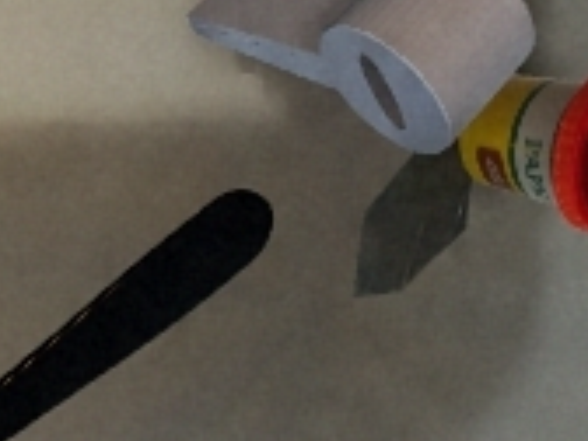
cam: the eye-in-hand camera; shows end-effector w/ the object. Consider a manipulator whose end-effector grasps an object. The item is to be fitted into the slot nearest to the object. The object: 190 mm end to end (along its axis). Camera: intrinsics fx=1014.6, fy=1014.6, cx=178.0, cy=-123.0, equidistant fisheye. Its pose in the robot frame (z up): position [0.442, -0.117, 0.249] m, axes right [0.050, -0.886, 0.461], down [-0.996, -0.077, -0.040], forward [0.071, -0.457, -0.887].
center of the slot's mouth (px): (382, 92)
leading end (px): (267, 203)
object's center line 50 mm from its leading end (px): (78, 353)
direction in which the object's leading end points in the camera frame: [0.77, -0.52, 0.38]
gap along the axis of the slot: 34.8 mm
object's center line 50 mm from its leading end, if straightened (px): (91, 366)
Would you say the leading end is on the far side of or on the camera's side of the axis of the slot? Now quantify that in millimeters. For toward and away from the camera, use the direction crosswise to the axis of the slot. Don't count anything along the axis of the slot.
far side, 3.4 mm
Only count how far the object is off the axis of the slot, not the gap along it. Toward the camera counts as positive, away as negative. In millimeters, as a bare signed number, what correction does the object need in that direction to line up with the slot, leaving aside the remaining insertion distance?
3.4
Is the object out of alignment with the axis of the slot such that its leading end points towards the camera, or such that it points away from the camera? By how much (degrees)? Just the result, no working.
0°
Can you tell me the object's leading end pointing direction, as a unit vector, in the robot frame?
[0.58, -0.81, 0.04]
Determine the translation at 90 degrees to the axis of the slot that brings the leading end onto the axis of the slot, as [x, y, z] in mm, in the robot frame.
[1.1, 0.9, 3.1]
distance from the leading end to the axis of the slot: 3.4 mm
